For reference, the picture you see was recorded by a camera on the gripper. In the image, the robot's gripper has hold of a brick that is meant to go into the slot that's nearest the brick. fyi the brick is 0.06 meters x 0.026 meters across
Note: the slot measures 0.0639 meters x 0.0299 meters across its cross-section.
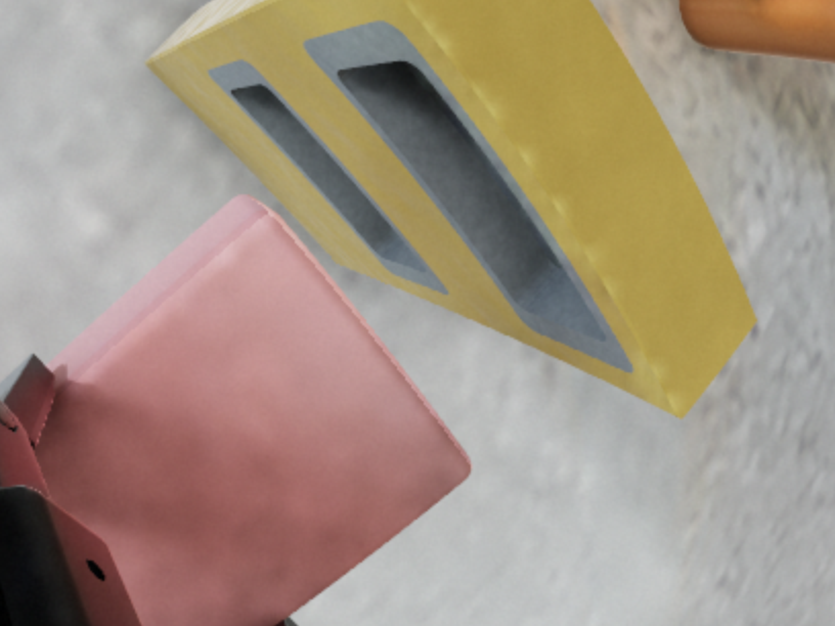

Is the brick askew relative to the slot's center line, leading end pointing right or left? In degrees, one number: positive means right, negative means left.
6
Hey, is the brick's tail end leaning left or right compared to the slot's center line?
left
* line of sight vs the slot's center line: 70°
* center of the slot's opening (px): [478, 204]
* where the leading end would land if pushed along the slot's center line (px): [480, 204]
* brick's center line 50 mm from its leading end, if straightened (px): [165, 534]
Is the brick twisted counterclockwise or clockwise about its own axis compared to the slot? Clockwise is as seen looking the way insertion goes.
counterclockwise
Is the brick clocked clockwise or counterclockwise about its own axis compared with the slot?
counterclockwise
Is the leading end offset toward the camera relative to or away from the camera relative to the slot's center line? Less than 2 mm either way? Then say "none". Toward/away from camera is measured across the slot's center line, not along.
none
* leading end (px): [366, 327]
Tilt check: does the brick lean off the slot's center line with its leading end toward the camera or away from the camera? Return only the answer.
toward
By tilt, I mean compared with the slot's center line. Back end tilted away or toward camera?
away
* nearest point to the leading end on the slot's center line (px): [364, 326]
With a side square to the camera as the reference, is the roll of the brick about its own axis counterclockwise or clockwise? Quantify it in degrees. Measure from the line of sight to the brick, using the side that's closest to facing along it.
clockwise, 23°
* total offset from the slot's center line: 0.7 mm
